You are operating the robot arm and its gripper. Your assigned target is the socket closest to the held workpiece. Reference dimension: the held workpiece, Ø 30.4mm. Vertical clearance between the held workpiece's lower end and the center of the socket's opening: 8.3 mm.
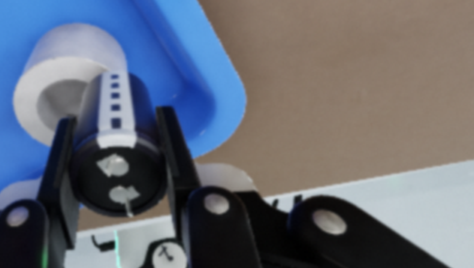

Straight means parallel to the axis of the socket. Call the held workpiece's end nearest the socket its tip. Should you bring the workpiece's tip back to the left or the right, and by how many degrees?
The left, 2°
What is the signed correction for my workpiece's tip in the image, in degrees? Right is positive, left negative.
-2°
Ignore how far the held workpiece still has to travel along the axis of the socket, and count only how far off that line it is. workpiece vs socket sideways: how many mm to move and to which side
20.5 mm, left
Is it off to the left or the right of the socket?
right
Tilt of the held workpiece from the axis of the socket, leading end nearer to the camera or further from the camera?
further
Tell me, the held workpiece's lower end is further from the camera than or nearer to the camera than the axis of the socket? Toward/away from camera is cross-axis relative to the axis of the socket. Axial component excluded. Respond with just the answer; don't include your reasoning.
nearer
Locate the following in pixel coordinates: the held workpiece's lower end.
(116, 100)
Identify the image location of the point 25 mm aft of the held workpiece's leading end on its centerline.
(117, 130)
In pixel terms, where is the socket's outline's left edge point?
(36, 107)
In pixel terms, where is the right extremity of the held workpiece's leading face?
(149, 103)
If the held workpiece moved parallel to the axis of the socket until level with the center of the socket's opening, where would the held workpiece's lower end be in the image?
(115, 90)
